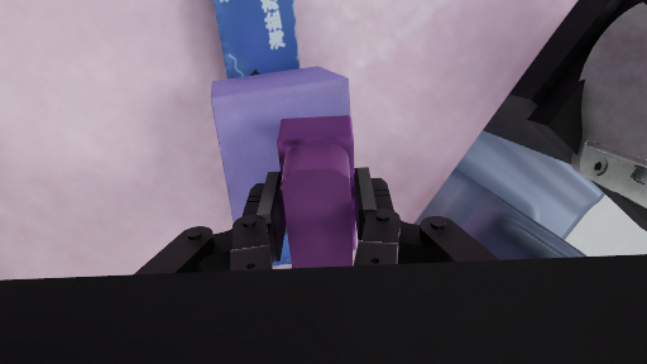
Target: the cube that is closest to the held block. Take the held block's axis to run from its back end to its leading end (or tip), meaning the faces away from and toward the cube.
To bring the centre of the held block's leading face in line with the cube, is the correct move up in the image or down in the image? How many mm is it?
4 mm up

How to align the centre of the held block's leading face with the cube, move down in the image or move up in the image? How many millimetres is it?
4 mm up

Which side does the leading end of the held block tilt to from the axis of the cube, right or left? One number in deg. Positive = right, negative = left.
13

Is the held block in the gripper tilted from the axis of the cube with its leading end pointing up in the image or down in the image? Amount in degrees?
16° up

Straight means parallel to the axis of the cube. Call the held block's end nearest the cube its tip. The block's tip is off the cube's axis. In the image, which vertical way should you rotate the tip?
Down

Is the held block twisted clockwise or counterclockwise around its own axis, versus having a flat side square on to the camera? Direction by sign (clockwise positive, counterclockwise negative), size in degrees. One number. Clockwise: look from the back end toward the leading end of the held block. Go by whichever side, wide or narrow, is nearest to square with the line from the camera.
-5
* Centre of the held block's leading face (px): [320, 176]
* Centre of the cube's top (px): [290, 153]
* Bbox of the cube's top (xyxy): [209, 77, 358, 226]
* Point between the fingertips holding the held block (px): [319, 195]
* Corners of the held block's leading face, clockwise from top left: [279, 118], [351, 114], [354, 226], [293, 228]
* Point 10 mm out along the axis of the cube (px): [293, 159]
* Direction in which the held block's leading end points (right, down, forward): [0.01, -0.58, 0.82]
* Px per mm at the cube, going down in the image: 1.8
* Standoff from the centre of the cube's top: 30 mm
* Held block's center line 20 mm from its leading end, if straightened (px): [330, 191]
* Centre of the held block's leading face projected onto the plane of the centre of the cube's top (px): [307, 159]
